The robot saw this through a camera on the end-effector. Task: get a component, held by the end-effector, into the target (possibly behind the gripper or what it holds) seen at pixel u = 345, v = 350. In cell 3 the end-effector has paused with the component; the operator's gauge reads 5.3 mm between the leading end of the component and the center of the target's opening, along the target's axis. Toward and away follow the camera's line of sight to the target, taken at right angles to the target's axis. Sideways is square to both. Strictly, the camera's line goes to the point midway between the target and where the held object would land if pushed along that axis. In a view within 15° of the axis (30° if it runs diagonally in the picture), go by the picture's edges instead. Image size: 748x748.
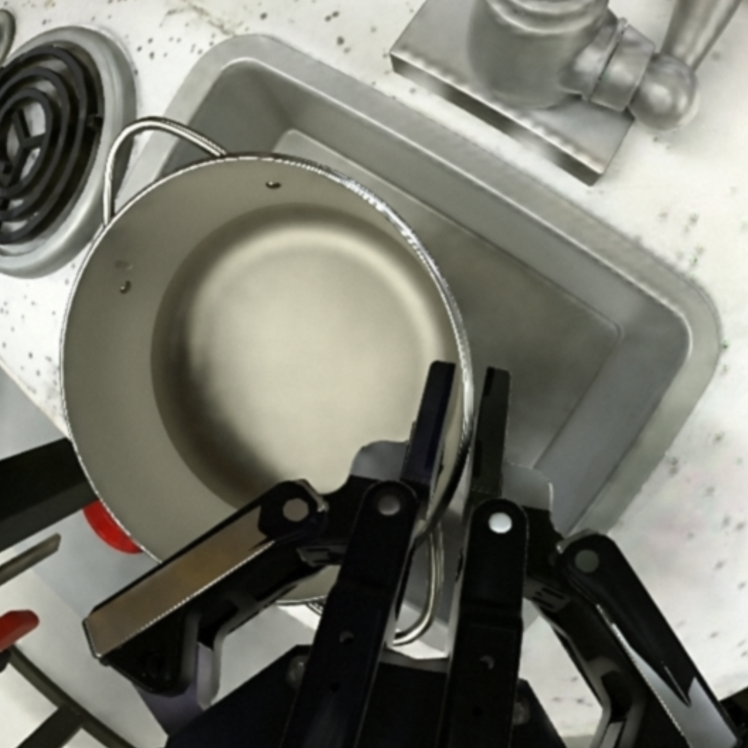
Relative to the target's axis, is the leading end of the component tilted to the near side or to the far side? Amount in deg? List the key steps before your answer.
If it were straight, the component would be seen about 21° from end-on
It's seen about 21° from end-on
Its rear end leans 21 - 21 = 0°
Answer: 0°

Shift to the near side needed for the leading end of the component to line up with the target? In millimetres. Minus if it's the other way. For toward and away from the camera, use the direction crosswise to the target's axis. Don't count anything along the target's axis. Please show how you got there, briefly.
Leading end at [303, 366], target at [345, 350]
Gap along the axis ≈ 5.3 mm
Pushed straight in, it lands at [308, 365]
Its miss has a component of 39.8 px to the far side
Scale that way ≈ 2.48 px/mm
Offset = 39.8 / 2.48 = 16.0 mm
Answer: 16.0

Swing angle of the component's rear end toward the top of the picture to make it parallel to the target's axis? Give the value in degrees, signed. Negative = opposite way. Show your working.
Leading end at [303, 366]
50 mm back along its center line: [245, 386]
If it were straight, that would be at [248, 390]
The difference has a component of 4.8 px toward the top of the picture
At about 3.5 px/mm, that's 4.8 / 3.5 = 1.4 mm
Its rear end leans asin(1.4 / 50) = 2° that way, so its leading end points toward the bottom of the picture
Answer: -2
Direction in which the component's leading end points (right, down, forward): [0.12, -0.01, 0.99]
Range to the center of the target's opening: 20.0 cm
